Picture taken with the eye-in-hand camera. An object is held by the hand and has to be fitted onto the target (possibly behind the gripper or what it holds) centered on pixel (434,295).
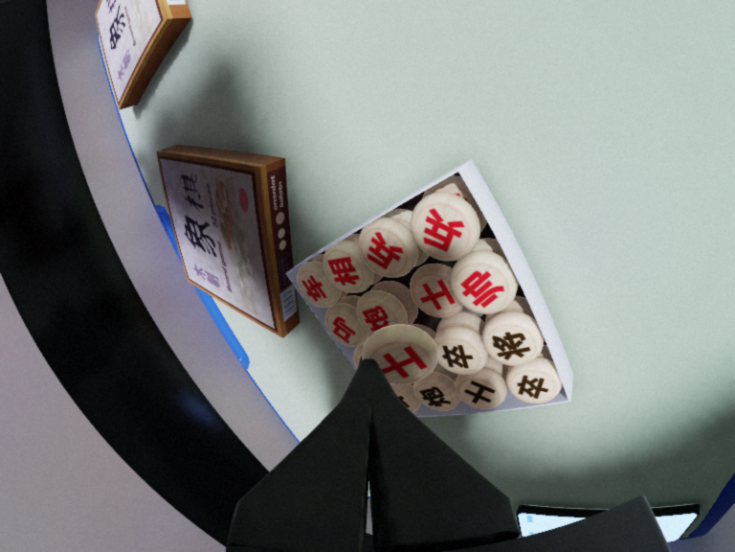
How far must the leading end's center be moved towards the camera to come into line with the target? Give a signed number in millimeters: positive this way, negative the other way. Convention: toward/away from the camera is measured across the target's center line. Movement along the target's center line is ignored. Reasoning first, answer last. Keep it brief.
Leading end at (399, 348), target at (434, 295)
Gap along the axis ≈ 35.3 mm
Pushed straight on, it lands at (434, 296)
Its miss has a component of 0.5 px away from the camera
Scale that way ≈ 1.76 px/mm
Offset = 0.5 / 1.76 = 0.3 mm
So: 0.3
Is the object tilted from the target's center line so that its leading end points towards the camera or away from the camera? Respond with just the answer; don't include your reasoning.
away
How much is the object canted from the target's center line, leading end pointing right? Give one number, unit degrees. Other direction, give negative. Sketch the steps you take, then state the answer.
Leading end at (399, 348)
10 mm back along its center line: (399, 368)
If it were straight, that would be at (387, 366)
The difference has a component of 11.8 px right
At about 2.91 px/mm, that's 11.8 / 2.91 = 4.1 mm
Its tail end leans asin(4.1 / 10) = 24° that way, so its leading end points left
So: -24
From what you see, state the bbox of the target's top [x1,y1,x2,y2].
[409, 271, 461, 318]
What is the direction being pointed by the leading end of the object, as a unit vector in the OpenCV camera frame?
[0.07, -0.54, 0.84]
